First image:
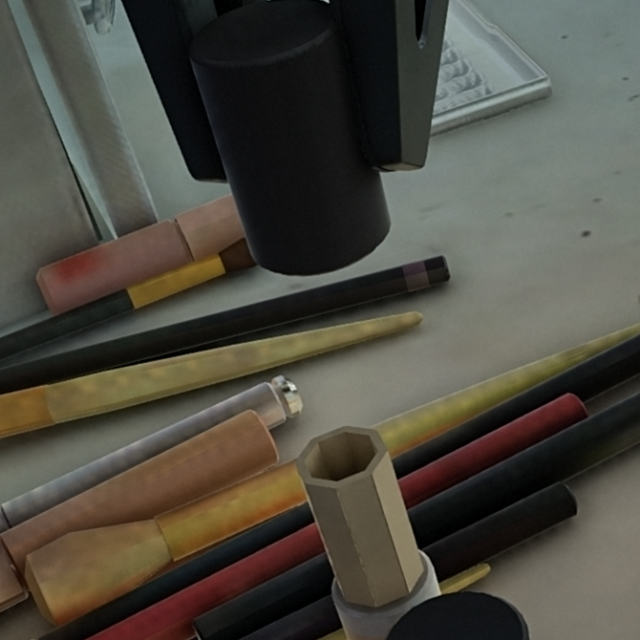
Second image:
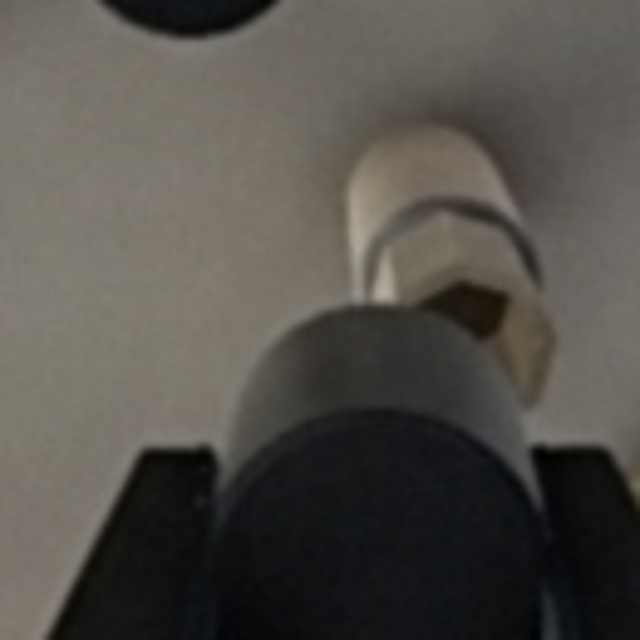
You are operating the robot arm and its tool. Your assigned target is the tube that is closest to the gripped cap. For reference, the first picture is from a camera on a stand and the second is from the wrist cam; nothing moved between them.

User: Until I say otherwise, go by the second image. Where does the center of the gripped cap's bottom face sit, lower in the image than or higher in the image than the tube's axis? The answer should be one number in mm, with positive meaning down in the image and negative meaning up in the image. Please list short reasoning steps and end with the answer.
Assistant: Leading end at [376, 444], tube at [467, 350]
Gap along the axis ≈ 38.7 mm
Pushed straight on, it lands at [366, 321]
Its miss has a component of 27.4 px up in the image
Scale that way ≈ 12.49 px/mm
Offset = 27.4 / 12.49 = 2.2 mm
Answer: -2.2
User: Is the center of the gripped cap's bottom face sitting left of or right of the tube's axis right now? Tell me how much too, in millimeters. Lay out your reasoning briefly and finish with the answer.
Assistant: Leading end at [376, 444], tube at [467, 350]
Gap along the axis ≈ 38.7 mm
Pushed straight on, it lands at [366, 321]
Its miss has a component of 101.5 px left
Scale that way ≈ 12.74 px/mm
Offset = 101.5 / 12.74 = 8.0 mm
Answer: Left, 8.0 mm
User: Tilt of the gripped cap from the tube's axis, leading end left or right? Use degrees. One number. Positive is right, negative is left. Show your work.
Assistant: Leading end at [376, 444]
20 mm back along its center line: [376, 535]
If it were straight, that would be at [384, 534]
The difference has a component of 8.0 px left
At about 18.11 px/mm, that's 8.0 / 18.11 = 0.4 mm
Its back end leans asin(0.4 / 20) = 1° that way, so its leading end points right
Answer: 1
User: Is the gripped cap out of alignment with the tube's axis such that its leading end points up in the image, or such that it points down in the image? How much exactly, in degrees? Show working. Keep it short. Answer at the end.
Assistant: Leading end at [376, 444]
20 mm back along its center line: [376, 535]
If it were straight, that would be at [384, 534]
The difference has a component of 1.7 px down in the image
At about 17.39 px/mm, that's 1.7 / 17.39 = 0.1 mm
Its back end leans asin(0.1 / 20) = 0° that way
Answer: 0°
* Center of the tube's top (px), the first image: [341, 456]
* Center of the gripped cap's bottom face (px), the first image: [321, 239]
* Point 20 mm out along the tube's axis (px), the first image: [305, 348]
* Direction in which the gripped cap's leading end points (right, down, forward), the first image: [0.17, 0.76, 0.62]
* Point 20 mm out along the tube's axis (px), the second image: [483, 410]
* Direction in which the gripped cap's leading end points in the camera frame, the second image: [0.07, -0.24, 0.97]
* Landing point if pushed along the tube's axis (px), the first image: [389, 463]
